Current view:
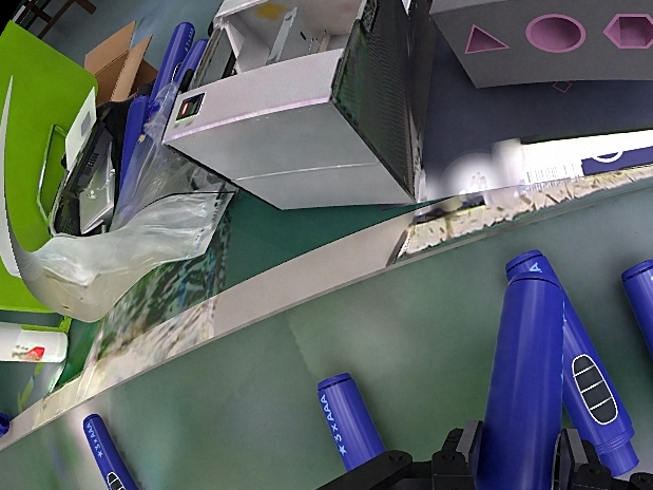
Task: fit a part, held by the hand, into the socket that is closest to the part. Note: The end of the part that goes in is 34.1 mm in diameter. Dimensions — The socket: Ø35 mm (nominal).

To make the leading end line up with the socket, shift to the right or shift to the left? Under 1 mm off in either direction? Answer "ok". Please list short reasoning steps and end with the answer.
Leading end at (535, 283), socket at (555, 34)
Gap along the axis ≈ 176.7 mm
Pushed straight in, it lands at (550, 34)
Its miss has a component of 4.7 px to the left
Scale that way ≈ 1.46 px/mm
Offset = 4.7 / 1.46 = 3.2 mm
Final answer: Right
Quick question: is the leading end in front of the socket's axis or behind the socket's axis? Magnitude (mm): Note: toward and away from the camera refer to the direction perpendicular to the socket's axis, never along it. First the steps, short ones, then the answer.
Leading end at (535, 283), socket at (555, 34)
Gap along the axis ≈ 176.7 mm
Pushed straight in, it lands at (550, 34)
Its miss has a component of 0.1 px away from the viewer
Scale that way ≈ 0.93 px/mm
Offset = 0.1 / 0.93 = 0.1 mm
Final answer: Behind, 0.1 mm
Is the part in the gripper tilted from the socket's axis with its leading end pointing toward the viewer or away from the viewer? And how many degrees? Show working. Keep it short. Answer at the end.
If it were straight, the part would be seen about 82° from end-on
It's seen about 58° from end-on
Its tail end leans 82 - 58 = 24° toward the viewer, so its leading end points away from the viewer
Final answer: Away, 24°
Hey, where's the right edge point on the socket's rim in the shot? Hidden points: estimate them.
(581, 36)
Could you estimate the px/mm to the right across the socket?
1.5
